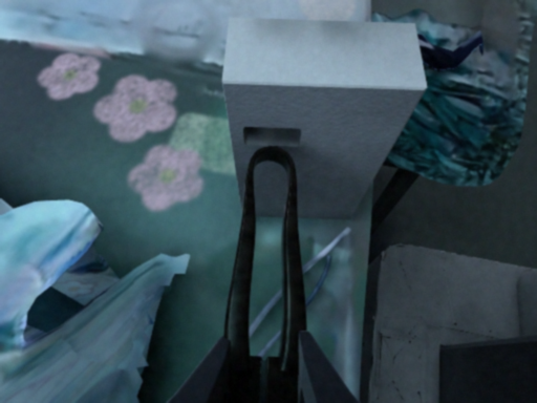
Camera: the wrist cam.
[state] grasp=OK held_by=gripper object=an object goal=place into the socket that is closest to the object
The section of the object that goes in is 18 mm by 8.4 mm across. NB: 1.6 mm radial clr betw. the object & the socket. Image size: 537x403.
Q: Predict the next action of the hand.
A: Turn the object 6° anticlockwise, as seen from its back end. Then push it straight in.

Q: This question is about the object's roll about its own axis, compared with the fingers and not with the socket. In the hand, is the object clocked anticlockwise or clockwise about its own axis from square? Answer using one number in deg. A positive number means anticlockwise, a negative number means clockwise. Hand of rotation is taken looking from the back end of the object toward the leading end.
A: -7

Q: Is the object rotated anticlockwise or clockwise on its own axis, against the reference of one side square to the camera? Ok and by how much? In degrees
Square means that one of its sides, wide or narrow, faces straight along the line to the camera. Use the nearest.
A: 6° clockwise
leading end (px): x=271, y=151
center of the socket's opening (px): x=272, y=137
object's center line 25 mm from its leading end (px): x=269, y=214
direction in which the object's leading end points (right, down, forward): [0.03, -0.91, 0.41]
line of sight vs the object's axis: 58°
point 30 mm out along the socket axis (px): x=269, y=210
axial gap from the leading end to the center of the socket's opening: 6.5 mm
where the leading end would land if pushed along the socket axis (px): x=272, y=136
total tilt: 0°
